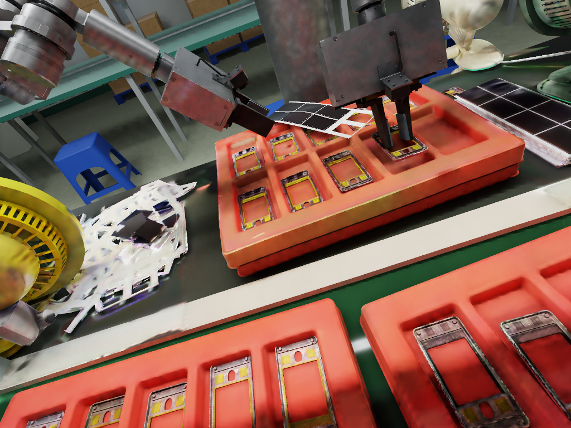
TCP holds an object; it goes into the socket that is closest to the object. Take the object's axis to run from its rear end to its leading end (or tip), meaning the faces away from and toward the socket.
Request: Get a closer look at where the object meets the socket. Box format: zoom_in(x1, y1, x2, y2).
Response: zoom_in(330, 90, 480, 240)
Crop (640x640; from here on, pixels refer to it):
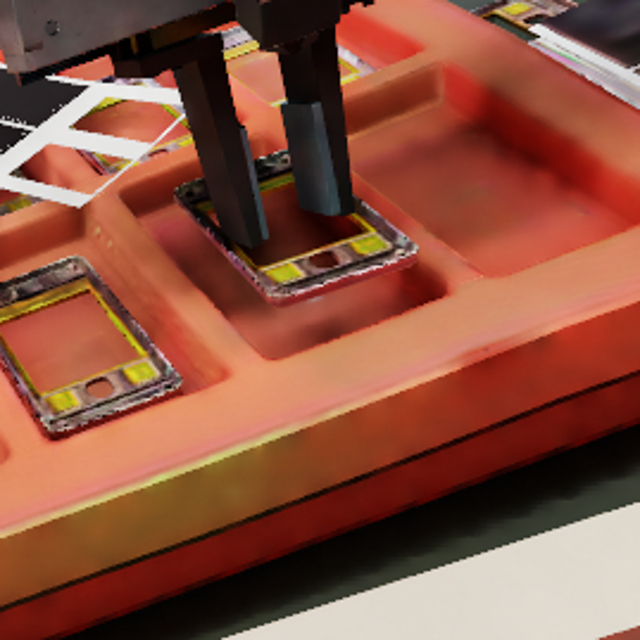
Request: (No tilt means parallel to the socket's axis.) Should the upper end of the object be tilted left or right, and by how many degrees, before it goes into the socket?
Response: Right, 3 degrees
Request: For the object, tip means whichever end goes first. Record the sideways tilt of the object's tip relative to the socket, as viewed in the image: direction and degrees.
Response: Right, 3°
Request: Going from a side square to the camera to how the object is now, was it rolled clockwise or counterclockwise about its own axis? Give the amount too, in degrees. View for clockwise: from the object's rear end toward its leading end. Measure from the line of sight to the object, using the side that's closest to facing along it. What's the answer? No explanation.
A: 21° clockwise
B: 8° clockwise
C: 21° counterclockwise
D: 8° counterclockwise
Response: C
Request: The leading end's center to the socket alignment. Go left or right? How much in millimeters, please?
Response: left, 7 mm
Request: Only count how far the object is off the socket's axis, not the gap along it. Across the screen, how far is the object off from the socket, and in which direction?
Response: 7 mm to the right
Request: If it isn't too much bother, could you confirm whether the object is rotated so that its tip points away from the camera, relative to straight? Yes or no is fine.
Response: No
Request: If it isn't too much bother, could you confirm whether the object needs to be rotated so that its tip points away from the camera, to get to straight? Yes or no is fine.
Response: Yes
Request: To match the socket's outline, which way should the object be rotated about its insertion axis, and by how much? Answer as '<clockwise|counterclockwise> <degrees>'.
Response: counterclockwise 5
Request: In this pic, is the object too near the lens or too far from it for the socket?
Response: Too near
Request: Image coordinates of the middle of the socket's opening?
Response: x=266, y=235
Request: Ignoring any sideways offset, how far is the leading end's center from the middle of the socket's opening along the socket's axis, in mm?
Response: 6 mm
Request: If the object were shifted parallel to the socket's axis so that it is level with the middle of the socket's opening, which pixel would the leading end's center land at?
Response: x=286, y=243
